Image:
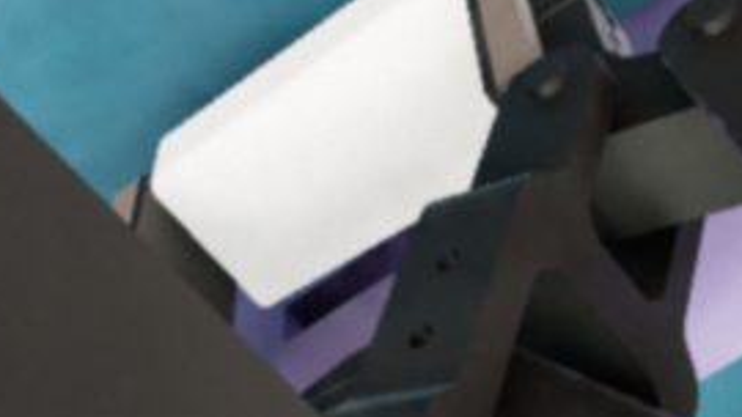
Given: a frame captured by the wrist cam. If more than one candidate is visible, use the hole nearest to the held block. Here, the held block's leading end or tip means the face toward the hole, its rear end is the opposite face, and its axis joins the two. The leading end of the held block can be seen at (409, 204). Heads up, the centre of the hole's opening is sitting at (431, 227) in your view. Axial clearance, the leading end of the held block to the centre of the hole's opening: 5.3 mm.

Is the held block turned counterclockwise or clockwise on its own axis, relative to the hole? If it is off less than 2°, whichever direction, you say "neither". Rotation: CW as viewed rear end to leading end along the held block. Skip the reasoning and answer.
clockwise
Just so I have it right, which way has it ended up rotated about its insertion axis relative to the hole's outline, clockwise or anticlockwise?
Clockwise
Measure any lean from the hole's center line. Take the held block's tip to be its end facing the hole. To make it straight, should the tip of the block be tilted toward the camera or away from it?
The tip should be tilted 8° toward the camera.
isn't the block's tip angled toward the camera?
no
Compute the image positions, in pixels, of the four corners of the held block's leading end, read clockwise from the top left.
(267, 267), (564, 90), (576, 131), (262, 312)
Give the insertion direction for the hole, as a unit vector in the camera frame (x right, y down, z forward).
[0.61, 0.74, 0.28]
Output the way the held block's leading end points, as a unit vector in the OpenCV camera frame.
[0.61, 0.68, 0.40]
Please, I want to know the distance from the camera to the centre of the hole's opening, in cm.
20.8 cm
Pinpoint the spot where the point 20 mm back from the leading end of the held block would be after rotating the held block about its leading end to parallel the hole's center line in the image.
(332, 105)
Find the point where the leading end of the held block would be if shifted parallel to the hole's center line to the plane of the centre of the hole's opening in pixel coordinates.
(430, 230)
